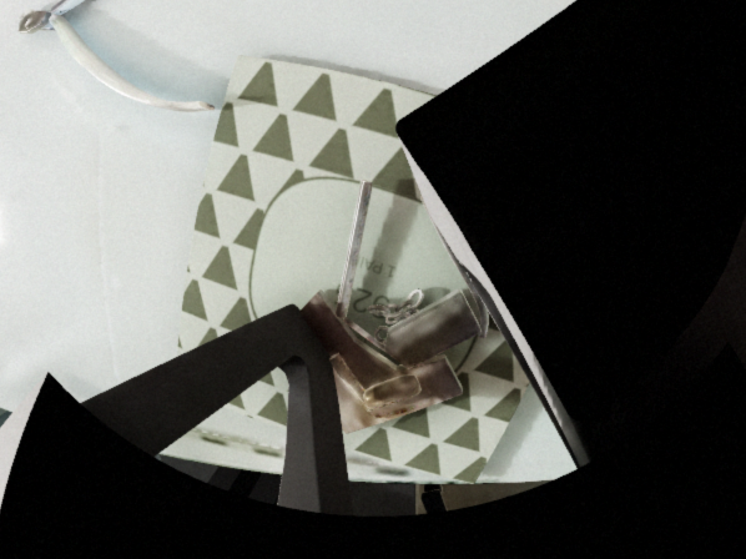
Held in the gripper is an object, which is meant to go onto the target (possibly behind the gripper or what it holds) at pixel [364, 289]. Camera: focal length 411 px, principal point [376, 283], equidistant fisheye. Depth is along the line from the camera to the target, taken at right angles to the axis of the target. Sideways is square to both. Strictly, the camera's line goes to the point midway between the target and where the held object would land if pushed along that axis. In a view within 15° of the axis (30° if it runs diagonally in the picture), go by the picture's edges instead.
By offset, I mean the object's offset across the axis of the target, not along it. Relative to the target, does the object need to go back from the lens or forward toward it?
Forward toward the lens, 6.1 mm.
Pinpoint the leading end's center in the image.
[384, 325]
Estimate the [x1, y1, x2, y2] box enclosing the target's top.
[173, 47, 618, 489]
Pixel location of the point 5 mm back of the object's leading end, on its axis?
[382, 333]
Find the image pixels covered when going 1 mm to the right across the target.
4.3
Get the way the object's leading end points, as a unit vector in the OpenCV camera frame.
[0.12, -0.26, 0.96]
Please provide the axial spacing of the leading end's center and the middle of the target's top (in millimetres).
0.8 mm
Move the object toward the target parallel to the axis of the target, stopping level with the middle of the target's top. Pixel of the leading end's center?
[384, 324]
